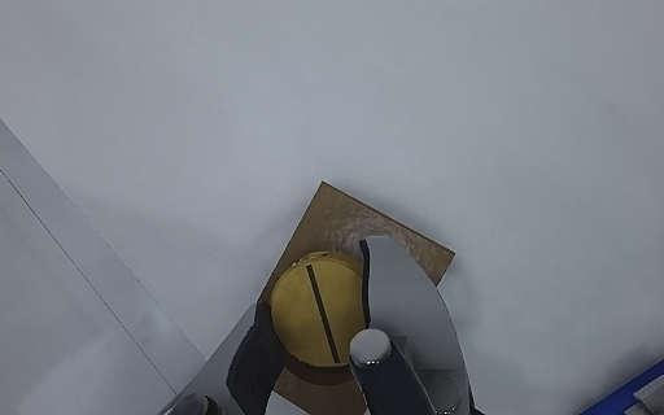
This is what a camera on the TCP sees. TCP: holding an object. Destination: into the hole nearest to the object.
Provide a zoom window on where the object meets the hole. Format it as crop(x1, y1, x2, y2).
crop(160, 125, 450, 415)
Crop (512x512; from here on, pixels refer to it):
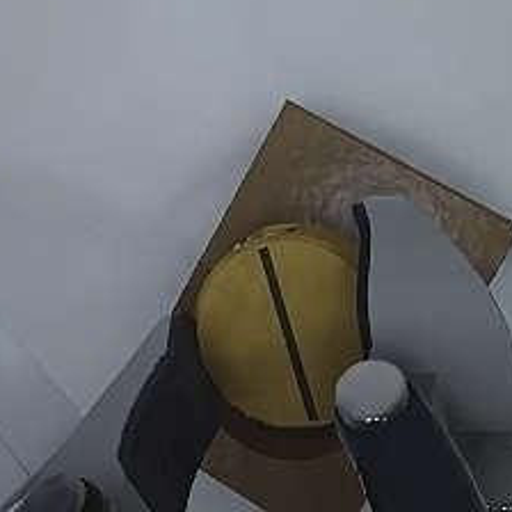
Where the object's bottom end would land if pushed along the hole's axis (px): (302,296)
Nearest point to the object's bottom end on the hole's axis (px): (284,382)
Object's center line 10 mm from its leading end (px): (292,323)
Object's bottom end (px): (298,306)
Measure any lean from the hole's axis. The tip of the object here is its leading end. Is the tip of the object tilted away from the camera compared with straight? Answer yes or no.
no
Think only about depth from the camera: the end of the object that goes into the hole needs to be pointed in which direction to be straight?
Away from the camera
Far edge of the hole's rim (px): (258,453)
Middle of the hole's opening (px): (289,367)
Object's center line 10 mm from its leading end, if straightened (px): (293,320)
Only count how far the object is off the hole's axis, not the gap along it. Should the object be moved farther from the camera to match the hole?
Yes
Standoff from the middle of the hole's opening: 8.7 mm
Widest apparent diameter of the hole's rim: 189 px
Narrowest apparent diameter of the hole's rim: 180 px
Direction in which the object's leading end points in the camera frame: [0.12, -0.04, 0.99]
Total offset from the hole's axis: 17.9 mm
